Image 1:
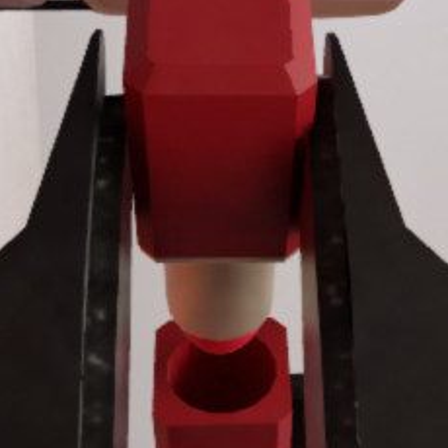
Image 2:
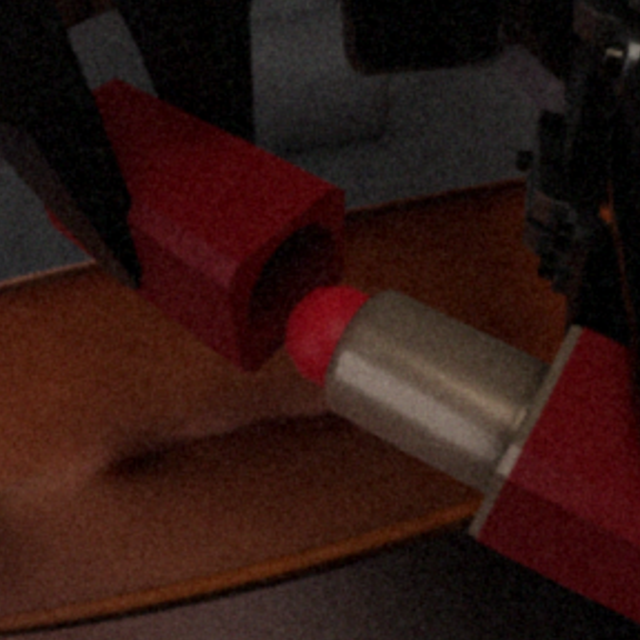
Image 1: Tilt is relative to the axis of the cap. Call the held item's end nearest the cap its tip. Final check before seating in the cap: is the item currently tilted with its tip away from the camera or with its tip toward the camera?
It is tilted with its tip 5° away from the camera.
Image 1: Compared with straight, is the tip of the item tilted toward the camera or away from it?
The tip is tilted 5° away from the camera.
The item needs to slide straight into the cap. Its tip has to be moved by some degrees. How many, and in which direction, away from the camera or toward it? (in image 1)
5 degrees, toward the camera.
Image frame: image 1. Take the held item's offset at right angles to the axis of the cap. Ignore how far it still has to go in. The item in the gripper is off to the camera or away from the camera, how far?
Away from the camera, 4 mm.
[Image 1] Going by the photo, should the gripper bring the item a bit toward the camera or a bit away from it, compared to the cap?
A bit toward the camera, 4 mm.
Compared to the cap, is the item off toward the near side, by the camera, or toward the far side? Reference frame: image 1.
Toward the far side, 4 mm.
